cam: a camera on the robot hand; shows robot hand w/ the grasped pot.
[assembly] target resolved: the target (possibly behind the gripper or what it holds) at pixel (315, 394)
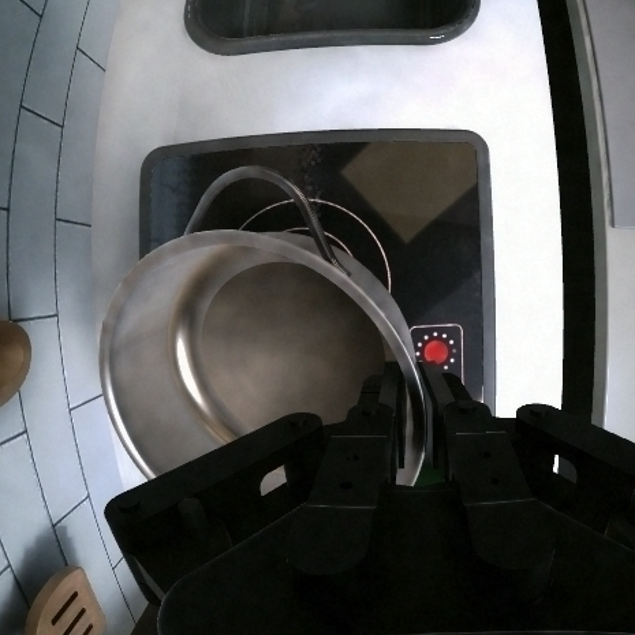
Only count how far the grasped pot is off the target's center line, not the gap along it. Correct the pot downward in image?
Yes
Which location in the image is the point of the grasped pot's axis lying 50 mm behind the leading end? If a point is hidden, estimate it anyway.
[242, 416]
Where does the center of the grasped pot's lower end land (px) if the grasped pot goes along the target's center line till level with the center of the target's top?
[300, 345]
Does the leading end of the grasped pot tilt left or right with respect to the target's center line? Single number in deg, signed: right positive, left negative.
9.8
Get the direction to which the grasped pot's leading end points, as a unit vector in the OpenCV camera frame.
[0.05, -0.28, 0.96]
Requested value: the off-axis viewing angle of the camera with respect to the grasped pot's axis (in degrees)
29.4°
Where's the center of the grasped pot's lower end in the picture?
[287, 359]
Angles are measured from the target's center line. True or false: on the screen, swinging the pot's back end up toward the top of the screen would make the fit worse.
False
